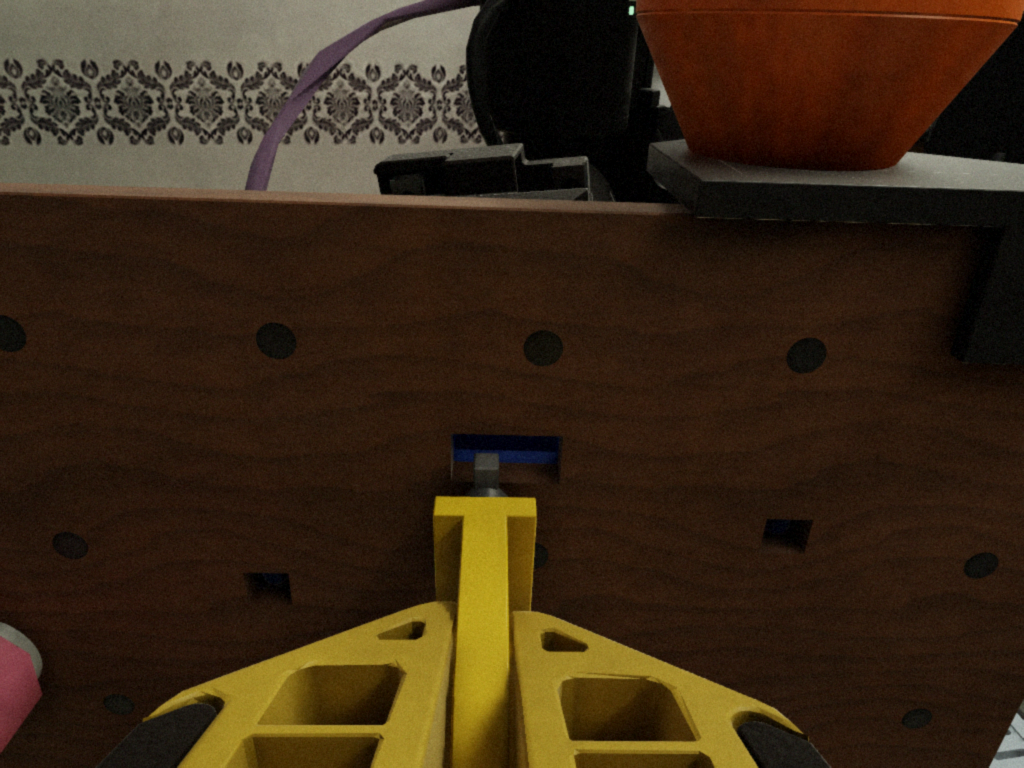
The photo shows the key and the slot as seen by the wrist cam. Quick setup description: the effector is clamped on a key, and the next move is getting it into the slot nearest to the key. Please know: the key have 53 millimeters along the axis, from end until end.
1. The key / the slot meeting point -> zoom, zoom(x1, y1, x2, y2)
zoom(220, 238, 750, 768)
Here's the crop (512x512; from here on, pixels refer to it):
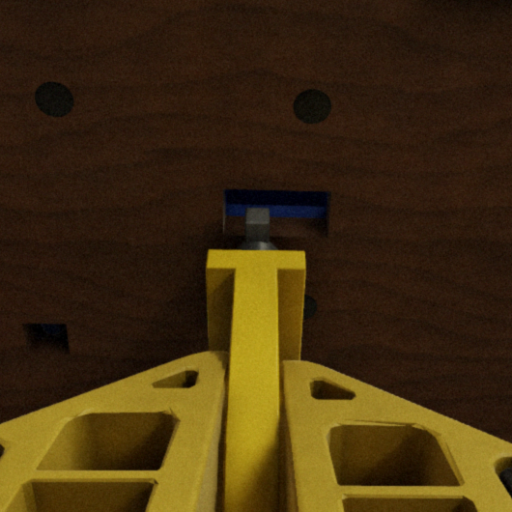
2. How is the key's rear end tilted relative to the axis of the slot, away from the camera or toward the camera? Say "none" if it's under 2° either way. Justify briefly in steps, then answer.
If it were straight, the key would be seen about 36° from end-on
It's seen about 41° from end-on
Its rear end leans 41 - 36 = 5° away from the camera, so its leading end points toward the camera
Answer: Away
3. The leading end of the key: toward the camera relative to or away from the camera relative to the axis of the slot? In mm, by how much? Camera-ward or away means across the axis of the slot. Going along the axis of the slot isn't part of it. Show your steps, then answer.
Leading end at [256, 243], slot at [276, 213]
Gap along the axis ≈ 1.5 mm
Pushed straight in, it lands at [257, 238]
Its miss has a component of 25.7 px away from the camera
Scale that way ≈ 4.89 px/mm
Offset = 25.7 / 4.89 = 5.3 mm
Answer: Away, 5.3 mm
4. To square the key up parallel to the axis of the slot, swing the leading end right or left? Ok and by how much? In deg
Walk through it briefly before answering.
Leading end at [256, 243]
30 mm back along its center line: [253, 391]
If it were straight, that would be at [251, 376]
The difference has a component of 2.8 px right
At about 7.47 px/mm, that's 2.8 / 7.47 = 0.4 mm
Its rear end leans asin(0.4 / 30) = 1° that way, so its leading end points left
Answer: Right, 1°
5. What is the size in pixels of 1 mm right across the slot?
5.9
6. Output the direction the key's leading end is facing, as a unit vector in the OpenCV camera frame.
[-0.02, -0.54, 0.84]
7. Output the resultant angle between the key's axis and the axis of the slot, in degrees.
6°
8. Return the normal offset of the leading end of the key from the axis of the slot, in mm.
6.2 mm
